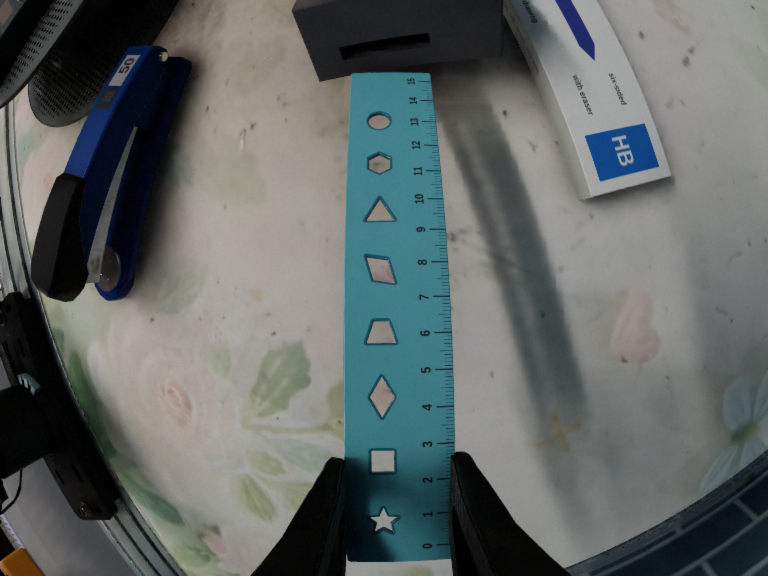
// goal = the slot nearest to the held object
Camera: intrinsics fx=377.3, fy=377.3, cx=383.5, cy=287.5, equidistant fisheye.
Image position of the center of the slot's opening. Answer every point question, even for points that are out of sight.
[384, 46]
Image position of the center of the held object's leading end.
[390, 73]
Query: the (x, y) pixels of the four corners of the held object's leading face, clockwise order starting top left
[351, 72], [430, 72], [430, 75], [351, 75]
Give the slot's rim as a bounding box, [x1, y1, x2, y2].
[338, 32, 431, 60]
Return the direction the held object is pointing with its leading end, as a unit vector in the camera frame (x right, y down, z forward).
[-0.01, -0.97, 0.25]
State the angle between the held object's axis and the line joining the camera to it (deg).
43°
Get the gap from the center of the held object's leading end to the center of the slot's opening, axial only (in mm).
7.8 mm
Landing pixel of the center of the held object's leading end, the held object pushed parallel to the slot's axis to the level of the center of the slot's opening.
[390, 63]
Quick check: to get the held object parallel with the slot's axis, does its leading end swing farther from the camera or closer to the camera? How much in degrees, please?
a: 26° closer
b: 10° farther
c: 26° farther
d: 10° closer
b
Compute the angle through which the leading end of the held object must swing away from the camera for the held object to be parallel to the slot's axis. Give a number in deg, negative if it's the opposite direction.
10
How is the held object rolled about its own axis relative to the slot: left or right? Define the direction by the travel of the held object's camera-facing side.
Right
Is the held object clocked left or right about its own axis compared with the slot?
Right
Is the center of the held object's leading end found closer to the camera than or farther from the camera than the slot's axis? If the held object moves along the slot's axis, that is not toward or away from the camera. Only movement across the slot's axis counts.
Farther
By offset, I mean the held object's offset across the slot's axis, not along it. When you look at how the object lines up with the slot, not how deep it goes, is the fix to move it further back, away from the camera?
No
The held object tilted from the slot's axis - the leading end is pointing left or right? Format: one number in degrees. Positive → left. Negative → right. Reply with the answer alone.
-1
